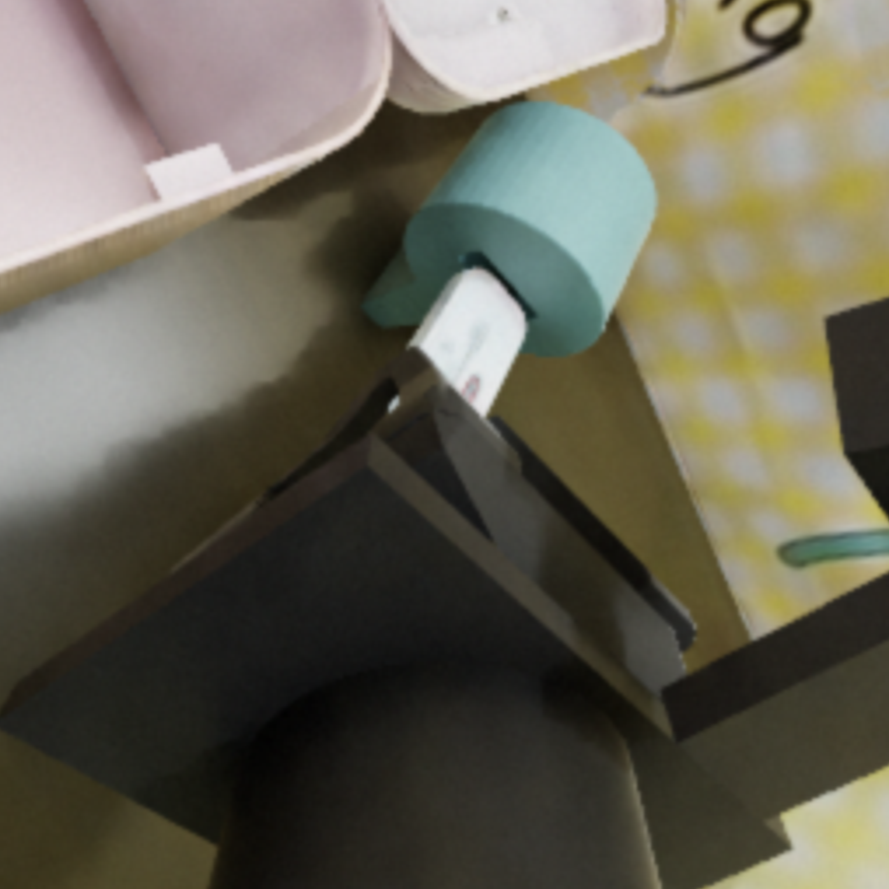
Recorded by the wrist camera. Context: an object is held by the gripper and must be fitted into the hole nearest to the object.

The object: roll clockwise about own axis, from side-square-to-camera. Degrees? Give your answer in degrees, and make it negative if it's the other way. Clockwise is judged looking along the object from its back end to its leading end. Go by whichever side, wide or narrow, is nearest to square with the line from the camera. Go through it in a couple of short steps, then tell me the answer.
Across its leading end, its midline runs from (474, 268) to (517, 315)
Square to the camera, that would run from (466, 275) to (525, 308)
So it's rolled about 28° clockwise
Answer: 28
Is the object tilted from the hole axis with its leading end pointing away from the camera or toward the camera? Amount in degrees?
away, 5°
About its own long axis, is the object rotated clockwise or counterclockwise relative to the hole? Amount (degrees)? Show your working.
Across its leading end, its midline runs from (474, 268) to (517, 315)
Matched to the hole, that would run from (475, 268) to (516, 315)
So it's rolled about 2° counterclockwise
Answer: counterclockwise, 2°
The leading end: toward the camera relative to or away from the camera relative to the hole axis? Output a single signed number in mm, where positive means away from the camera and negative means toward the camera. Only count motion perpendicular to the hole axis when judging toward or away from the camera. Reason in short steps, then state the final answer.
Leading end at (496, 292), hole at (498, 287)
Gap along the axis ≈ 0.8 mm
Pushed straight in, it lands at (497, 290)
Its miss has a component of 3.4 px away from the camera
Scale that way ≈ 1.68 px/mm
Offset = 3.4 / 1.68 = 2.0 mm
Answer: 2.0
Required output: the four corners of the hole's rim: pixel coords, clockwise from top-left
(456, 256), (480, 249), (540, 317), (515, 321)
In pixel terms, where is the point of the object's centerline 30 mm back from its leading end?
(456, 362)
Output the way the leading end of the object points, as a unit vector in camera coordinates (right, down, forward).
[0.40, -0.69, 0.60]
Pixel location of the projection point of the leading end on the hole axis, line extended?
(497, 289)
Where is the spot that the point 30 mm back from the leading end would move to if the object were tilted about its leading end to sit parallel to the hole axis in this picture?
(452, 364)
